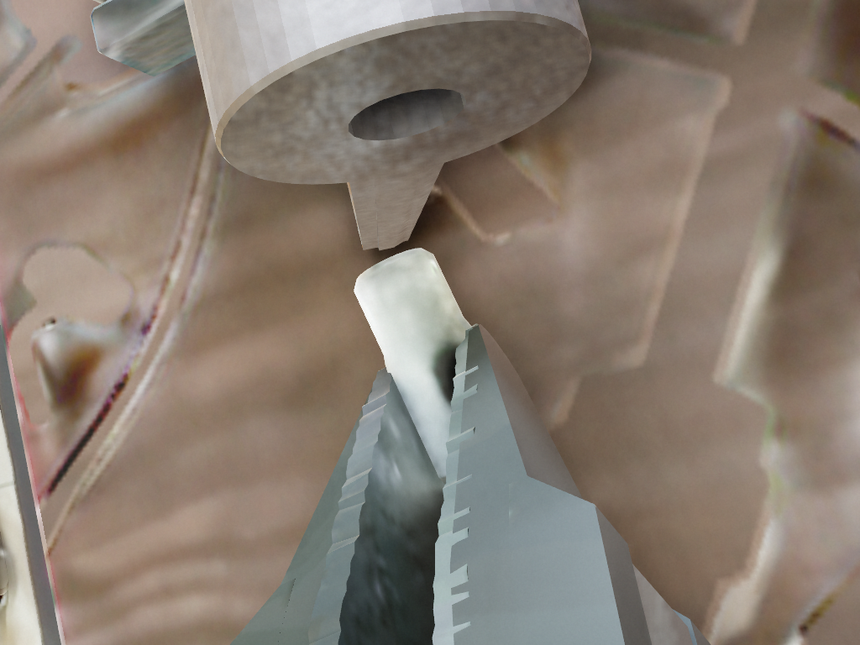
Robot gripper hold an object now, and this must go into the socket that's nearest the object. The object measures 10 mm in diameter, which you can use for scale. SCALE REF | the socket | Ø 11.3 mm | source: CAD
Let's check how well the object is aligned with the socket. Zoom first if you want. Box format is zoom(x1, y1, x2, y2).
zoom(150, 30, 650, 530)
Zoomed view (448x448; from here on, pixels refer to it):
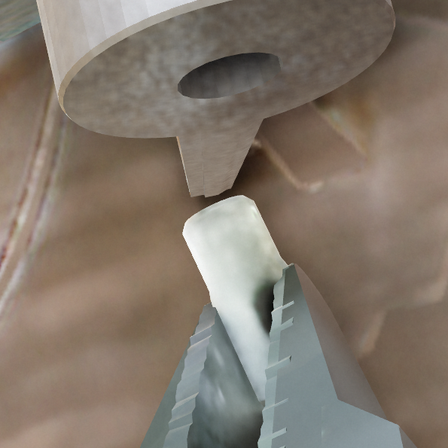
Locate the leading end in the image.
(215, 210)
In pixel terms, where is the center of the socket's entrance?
(230, 76)
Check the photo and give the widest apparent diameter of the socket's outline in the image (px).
109 px
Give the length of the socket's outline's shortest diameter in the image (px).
39 px
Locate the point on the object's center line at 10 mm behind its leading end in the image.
(252, 289)
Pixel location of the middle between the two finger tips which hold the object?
(263, 280)
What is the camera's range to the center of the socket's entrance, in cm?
8.9 cm
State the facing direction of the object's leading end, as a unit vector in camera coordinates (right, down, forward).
[-0.43, -0.90, 0.12]
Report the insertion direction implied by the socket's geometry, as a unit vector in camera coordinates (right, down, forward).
[-0.24, -0.96, 0.13]
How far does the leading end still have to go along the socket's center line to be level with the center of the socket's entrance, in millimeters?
11.7 mm
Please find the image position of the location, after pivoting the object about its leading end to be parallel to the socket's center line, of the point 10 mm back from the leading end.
(235, 295)
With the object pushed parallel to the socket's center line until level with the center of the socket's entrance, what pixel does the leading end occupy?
(191, 114)
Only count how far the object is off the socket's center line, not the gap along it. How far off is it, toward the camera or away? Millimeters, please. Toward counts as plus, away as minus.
-8.8 mm
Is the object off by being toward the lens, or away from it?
Away from the lens, 8.8 mm.
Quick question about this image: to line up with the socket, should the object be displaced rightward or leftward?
It should be displaced rightward.
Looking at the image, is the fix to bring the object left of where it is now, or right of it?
The fix is to bring it right.
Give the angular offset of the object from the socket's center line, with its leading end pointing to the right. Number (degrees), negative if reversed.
-11
